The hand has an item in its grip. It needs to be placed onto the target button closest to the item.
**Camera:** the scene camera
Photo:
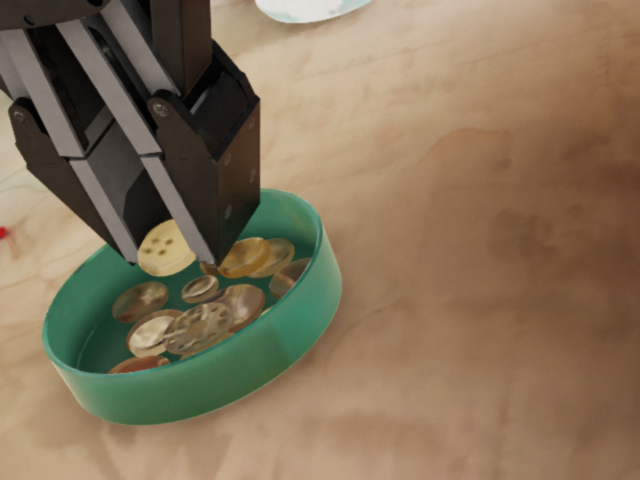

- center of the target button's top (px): (225, 307)
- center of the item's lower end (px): (174, 252)
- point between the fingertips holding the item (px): (190, 225)
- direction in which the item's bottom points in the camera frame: [0.42, 0.64, 0.64]
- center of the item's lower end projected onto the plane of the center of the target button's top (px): (211, 328)
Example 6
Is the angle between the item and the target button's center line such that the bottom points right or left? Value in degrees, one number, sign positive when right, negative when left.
7.7
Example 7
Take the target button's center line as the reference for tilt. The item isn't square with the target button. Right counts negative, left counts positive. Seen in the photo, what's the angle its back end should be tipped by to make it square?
-7.7°
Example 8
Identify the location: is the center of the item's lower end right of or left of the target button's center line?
left
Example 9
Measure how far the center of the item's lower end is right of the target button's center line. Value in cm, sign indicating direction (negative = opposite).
-0.60
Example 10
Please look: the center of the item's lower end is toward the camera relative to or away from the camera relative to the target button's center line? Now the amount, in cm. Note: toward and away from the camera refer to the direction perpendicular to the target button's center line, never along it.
toward, 0.68 cm
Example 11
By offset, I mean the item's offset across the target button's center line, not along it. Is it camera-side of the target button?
Yes.
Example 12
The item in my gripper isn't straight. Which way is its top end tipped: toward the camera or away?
Toward the camera.
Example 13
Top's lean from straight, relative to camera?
9.4° toward the camera.
